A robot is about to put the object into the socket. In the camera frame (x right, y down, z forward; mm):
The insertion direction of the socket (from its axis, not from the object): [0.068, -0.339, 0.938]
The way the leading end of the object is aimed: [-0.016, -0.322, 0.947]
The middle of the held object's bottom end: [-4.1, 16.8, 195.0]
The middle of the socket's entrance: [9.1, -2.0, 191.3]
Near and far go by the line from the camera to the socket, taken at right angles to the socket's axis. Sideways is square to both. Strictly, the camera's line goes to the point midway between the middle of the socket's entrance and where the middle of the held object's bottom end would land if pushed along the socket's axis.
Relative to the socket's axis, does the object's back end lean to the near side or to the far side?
near side
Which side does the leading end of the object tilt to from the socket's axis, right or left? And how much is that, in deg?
5 degrees left
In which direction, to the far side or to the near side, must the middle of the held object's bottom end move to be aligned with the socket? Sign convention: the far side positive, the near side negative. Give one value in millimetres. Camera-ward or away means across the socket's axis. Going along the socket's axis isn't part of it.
-20.5
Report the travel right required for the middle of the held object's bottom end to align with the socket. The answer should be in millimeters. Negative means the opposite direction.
10.3
